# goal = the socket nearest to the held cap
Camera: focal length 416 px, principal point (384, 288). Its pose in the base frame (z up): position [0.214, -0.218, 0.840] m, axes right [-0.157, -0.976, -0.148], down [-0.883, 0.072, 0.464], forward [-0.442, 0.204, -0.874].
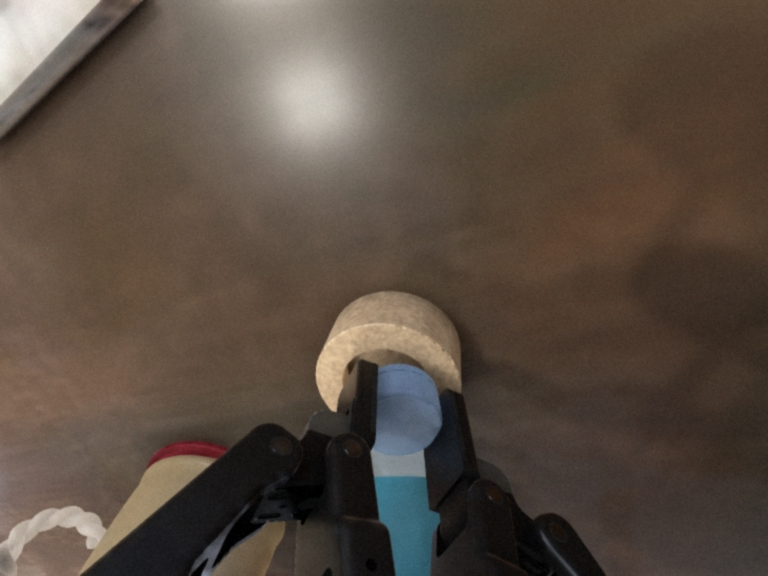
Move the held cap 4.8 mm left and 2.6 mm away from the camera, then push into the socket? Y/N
No. Swing the held cap's rear end 9° left and 4° away from the camera, pivoting on its leading end. Then make that move, and push it straight in.
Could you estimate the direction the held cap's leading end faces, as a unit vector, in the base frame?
[-0.02, 0.17, -0.98]
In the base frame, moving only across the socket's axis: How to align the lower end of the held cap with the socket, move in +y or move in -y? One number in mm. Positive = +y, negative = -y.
5.4
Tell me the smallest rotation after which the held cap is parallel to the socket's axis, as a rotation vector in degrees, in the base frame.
[-10, -1, 0]
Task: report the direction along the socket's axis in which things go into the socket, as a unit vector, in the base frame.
[0.00, 0.00, -1.00]
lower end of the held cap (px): (397, 396)
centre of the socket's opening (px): (386, 386)
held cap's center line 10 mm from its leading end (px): (398, 414)
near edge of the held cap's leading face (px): (403, 363)
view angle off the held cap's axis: 40°
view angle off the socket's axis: 42°
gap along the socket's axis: 7.2 mm
